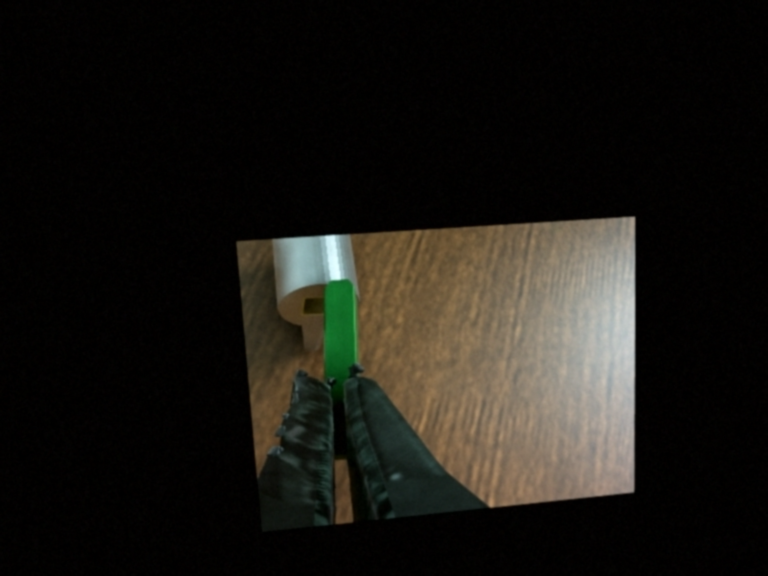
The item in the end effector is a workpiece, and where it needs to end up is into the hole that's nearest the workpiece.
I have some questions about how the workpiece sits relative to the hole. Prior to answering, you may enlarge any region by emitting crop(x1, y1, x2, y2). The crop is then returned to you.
crop(210, 100, 520, 410)
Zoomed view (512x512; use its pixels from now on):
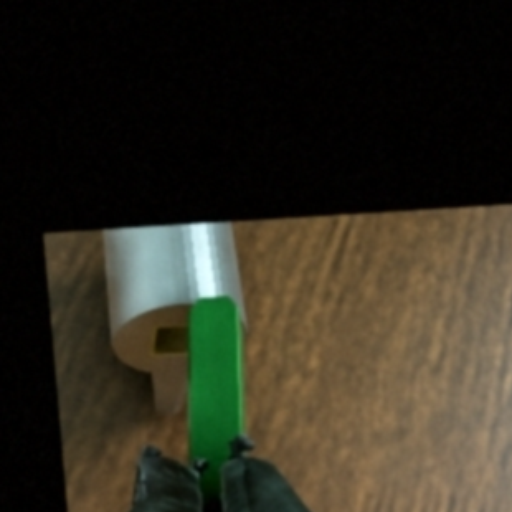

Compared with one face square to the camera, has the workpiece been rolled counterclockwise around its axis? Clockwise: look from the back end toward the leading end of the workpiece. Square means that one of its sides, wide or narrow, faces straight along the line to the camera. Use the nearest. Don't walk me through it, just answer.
yes

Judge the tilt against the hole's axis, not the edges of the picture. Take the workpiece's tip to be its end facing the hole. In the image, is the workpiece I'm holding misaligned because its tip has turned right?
Yes

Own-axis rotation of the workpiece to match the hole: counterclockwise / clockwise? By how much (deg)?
clockwise, 14°

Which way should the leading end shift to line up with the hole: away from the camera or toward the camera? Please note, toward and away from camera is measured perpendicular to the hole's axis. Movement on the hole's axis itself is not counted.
away
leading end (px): (215, 303)
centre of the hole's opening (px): (180, 340)
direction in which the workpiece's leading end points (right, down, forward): [-0.05, -0.84, 0.53]
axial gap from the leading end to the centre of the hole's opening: 3 mm
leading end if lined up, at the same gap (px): (182, 361)
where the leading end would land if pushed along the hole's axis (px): (212, 281)
